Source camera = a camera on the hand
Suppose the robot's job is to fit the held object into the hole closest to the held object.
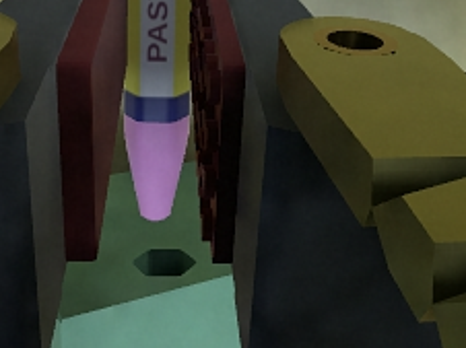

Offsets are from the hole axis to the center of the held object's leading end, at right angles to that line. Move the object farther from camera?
Yes

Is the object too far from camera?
No

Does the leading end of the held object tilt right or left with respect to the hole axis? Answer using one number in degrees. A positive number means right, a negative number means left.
-1

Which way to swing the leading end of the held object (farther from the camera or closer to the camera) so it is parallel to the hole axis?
closer

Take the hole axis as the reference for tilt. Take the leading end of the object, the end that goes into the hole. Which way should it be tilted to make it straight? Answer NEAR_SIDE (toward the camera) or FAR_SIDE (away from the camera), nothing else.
NEAR_SIDE

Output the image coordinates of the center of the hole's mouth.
(164, 262)

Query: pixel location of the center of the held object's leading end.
(155, 216)

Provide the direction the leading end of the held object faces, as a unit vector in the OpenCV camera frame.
[-0.03, 0.98, 0.21]

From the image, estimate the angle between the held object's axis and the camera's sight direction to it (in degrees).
64

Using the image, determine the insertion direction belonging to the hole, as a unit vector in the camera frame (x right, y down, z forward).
[-0.01, 0.99, 0.16]

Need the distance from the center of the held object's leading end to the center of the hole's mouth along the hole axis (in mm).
12.4

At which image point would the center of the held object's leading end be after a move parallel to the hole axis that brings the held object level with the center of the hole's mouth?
(155, 280)

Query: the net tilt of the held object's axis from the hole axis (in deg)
3

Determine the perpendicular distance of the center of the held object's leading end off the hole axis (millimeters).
7.2
